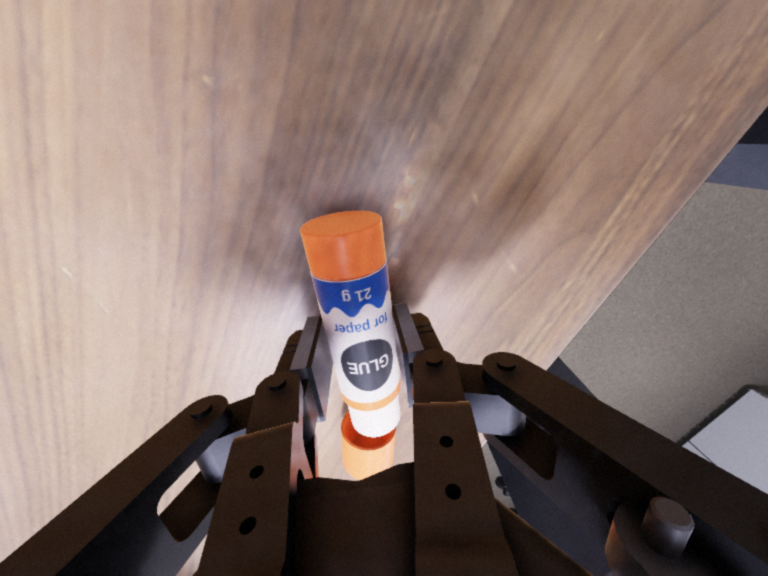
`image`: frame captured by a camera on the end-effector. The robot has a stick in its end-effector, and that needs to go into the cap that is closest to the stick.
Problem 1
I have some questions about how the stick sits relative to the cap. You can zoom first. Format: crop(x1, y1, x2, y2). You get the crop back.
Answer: crop(250, 280, 480, 510)
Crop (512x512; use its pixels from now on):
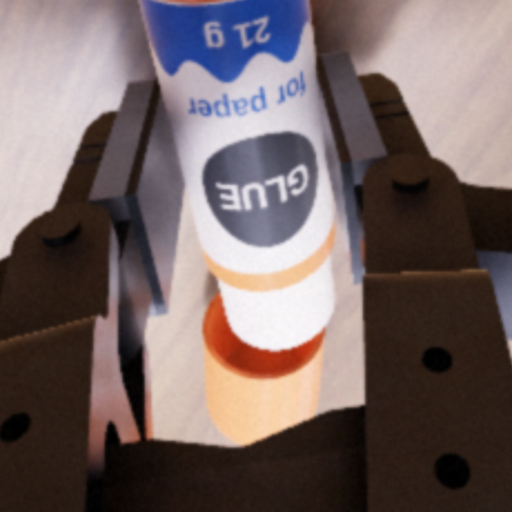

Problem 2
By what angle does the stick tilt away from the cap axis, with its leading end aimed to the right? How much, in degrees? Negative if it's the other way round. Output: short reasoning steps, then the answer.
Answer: Leading end at [280, 299]
50 mm back along its center line: [248, 123]
If it were straight, that would be at [287, 115]
The difference has a component of 38.4 px to the left
At about 5.26 px/mm, that's 38.4 / 5.26 = 7.3 mm
Its tail end leans asin(7.3 / 50) = 8° that way, so its leading end points to the right
Final answer: 8

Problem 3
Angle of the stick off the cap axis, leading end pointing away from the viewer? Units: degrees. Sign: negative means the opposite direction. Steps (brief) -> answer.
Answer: If it were straight, the stick would be seen about 41° from end-on
It's seen about 39° from end-on
Its tail end leans 41 - 39 = 2° toward the viewer, so its leading end points away from the viewer
Final answer: 2

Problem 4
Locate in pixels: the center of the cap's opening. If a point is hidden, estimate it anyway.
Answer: [264, 323]

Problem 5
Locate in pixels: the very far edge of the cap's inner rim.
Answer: [266, 278]

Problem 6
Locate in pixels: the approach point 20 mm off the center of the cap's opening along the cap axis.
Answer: [265, 258]

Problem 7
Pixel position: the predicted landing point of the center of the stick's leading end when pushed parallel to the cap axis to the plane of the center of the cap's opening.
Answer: [279, 320]
